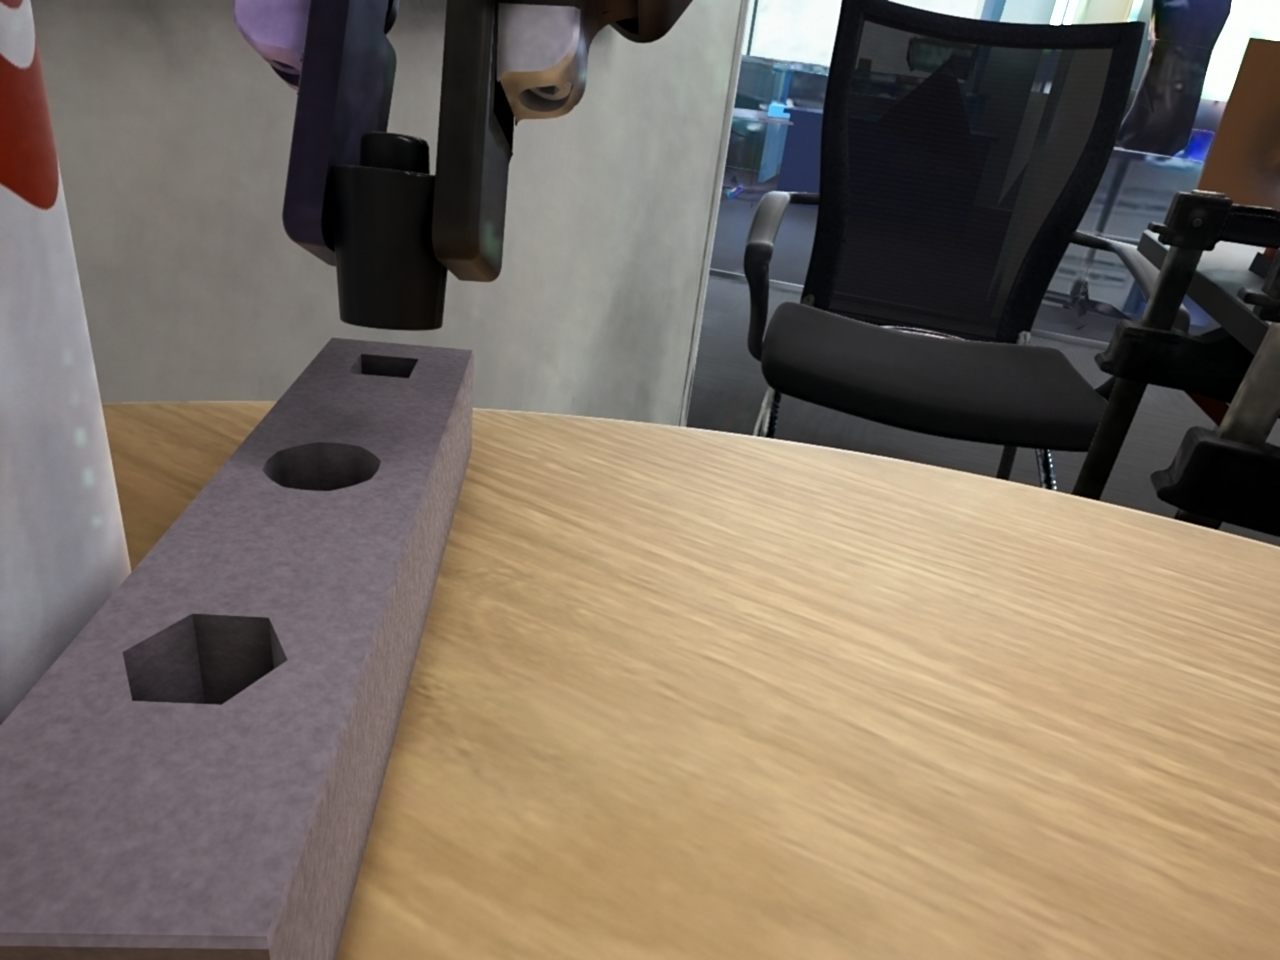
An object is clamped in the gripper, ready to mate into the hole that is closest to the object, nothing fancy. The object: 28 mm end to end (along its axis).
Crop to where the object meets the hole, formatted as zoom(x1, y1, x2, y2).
zoom(50, 0, 670, 620)
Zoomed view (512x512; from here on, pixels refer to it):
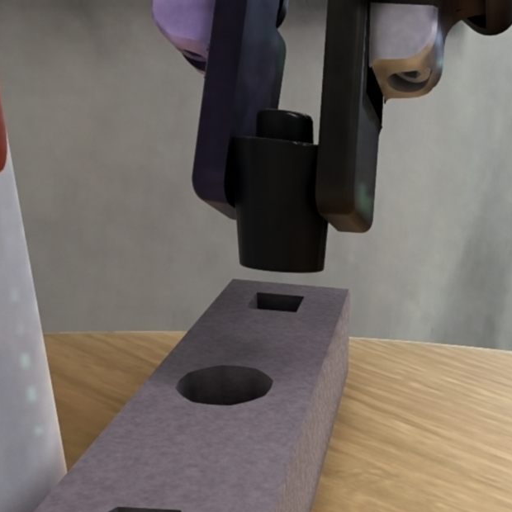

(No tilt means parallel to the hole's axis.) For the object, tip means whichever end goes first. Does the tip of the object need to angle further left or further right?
Further right

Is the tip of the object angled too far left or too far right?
Too far left

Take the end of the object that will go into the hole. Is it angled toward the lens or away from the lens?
Toward the lens

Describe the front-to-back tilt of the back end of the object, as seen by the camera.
Leaning away from the camera

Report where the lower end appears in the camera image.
(282, 267)

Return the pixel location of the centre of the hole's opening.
(225, 384)

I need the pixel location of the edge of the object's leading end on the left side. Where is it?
(238, 265)

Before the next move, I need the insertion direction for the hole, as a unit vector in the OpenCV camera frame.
[-0.11, 0.89, 0.44]

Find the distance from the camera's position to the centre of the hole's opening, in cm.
15.2 cm

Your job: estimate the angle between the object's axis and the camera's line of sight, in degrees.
83

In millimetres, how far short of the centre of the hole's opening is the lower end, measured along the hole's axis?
24.7 mm

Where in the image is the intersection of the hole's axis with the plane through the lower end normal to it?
(218, 266)

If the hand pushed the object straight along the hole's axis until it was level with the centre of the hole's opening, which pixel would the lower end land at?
(284, 383)
